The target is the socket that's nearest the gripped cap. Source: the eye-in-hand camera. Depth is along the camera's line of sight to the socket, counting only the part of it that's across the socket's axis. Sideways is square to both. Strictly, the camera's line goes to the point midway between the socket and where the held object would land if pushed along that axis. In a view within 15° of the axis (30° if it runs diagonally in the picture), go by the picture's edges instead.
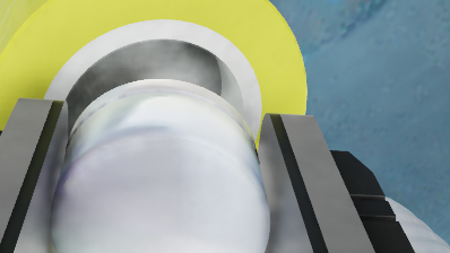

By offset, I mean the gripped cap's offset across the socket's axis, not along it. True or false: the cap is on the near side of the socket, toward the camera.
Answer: False
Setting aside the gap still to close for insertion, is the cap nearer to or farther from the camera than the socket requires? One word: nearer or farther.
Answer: farther
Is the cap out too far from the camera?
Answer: Yes
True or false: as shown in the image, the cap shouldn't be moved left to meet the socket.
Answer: True
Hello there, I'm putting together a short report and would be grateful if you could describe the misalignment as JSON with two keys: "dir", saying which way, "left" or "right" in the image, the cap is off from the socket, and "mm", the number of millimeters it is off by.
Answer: {"dir": "left", "mm": 1}
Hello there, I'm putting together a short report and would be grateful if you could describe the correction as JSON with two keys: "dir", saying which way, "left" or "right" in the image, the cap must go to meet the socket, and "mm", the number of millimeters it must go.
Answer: {"dir": "right", "mm": 1}
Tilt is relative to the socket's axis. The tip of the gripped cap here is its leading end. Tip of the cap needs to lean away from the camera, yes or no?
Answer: No
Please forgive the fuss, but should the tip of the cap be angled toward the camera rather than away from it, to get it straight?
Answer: Yes
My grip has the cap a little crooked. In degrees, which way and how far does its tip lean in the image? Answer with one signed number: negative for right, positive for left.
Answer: -13.6°
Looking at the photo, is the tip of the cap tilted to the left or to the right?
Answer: To the right.
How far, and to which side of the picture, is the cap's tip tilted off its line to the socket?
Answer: 13.6° to the right
